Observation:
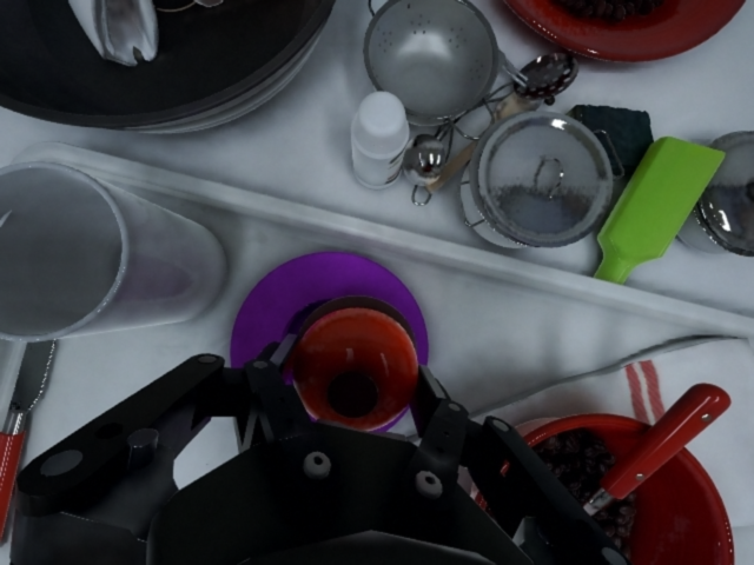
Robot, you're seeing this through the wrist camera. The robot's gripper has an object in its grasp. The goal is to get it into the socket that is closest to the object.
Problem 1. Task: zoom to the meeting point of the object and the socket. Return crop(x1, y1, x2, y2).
crop(190, 160, 470, 440)
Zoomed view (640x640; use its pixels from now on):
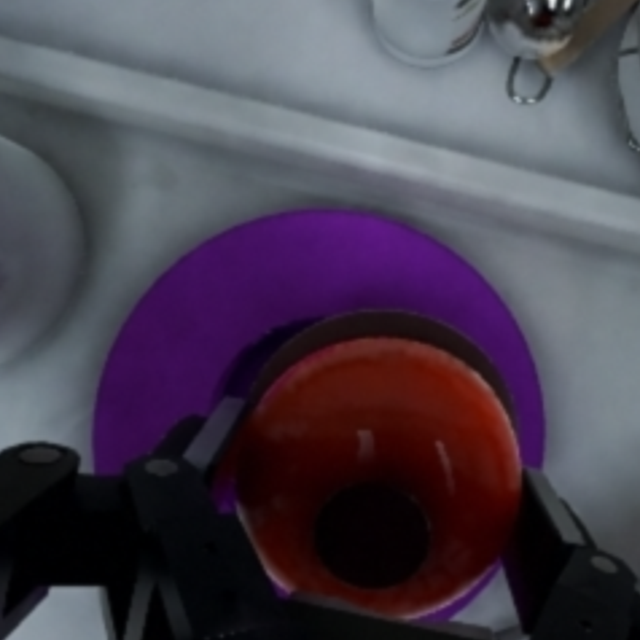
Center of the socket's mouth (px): x=322, y=432
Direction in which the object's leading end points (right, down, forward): [-0.03, -0.23, 0.97]
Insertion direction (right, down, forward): [-0.05, 0.05, 1.00]
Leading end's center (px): x=382, y=440
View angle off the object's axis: 27°
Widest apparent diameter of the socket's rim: 235 px
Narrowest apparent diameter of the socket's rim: 228 px

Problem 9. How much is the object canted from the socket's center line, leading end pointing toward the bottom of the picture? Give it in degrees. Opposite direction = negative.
-16

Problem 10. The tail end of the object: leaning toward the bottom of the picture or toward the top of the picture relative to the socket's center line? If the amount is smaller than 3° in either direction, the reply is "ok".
Down
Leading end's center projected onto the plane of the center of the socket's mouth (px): x=384, y=416
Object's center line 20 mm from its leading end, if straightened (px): x=380, y=457

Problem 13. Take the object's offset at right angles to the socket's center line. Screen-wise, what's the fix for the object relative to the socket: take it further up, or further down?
Take it further down on the screen.
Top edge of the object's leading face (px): x=381, y=307
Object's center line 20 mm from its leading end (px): x=378, y=481
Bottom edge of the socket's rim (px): x=321, y=550
